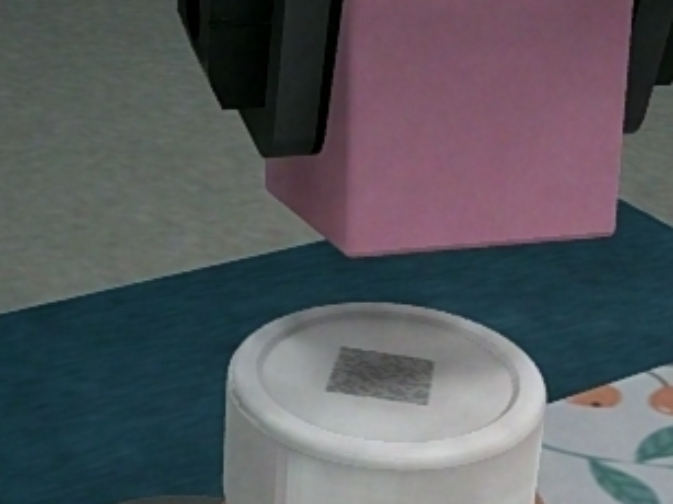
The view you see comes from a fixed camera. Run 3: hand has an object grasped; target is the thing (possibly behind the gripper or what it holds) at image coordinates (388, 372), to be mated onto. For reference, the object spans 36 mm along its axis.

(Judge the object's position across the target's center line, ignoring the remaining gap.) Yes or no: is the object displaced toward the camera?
No
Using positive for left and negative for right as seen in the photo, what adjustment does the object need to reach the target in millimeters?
+4 mm
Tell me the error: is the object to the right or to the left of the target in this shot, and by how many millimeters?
To the right, 4 millimeters
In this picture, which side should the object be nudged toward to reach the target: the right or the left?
It should be nudged toward the left.
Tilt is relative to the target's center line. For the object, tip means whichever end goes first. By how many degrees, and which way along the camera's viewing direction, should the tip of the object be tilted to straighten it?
9° away from the camera
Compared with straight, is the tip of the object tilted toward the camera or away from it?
The tip is tilted 9° toward the camera.
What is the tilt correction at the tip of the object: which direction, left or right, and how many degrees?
Left, 3°
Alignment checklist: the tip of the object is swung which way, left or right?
right
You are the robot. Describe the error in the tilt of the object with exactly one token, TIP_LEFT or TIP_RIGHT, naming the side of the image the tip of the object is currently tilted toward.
TIP_RIGHT
